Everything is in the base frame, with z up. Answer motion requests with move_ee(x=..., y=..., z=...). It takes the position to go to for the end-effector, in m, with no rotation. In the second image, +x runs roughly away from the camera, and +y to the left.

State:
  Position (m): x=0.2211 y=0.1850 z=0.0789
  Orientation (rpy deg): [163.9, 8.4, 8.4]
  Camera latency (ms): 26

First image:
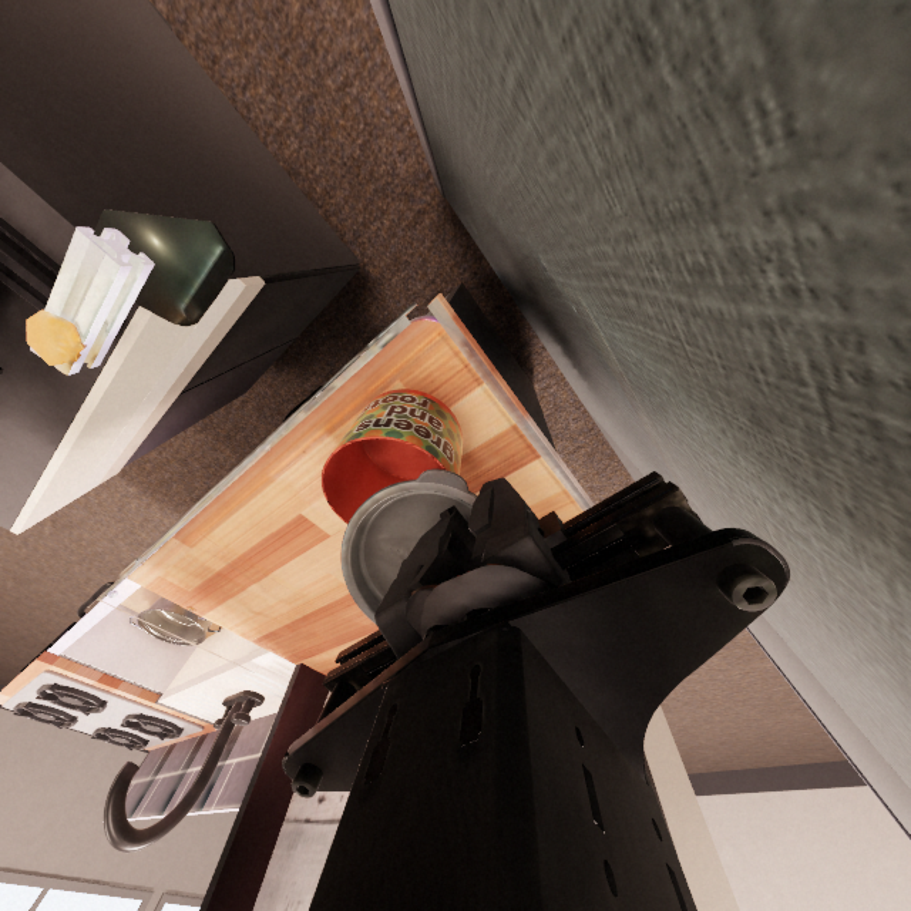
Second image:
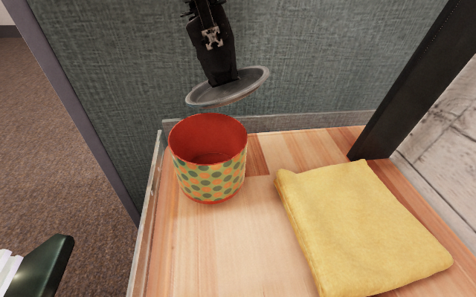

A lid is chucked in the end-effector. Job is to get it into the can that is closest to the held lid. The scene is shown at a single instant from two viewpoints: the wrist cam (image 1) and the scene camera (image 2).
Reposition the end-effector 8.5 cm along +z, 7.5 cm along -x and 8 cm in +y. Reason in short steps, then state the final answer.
Now at x=0.2211 y=0.1850 z=0.0789
Move by x=-0.0750 y=0.0800 z=0.0850
x: 0.2211 - 0.0750 = 0.1461
y: 0.1850 + 0.0800 = 0.2650
z: 0.0789 + 0.0850 = 0.1639
=> move_ee(x=0.1461, y=0.2650, z=0.1639)
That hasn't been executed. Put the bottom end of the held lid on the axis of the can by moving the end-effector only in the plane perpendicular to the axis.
move_ee(x=0.2036, y=0.2007, z=0.0789)
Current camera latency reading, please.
26 ms
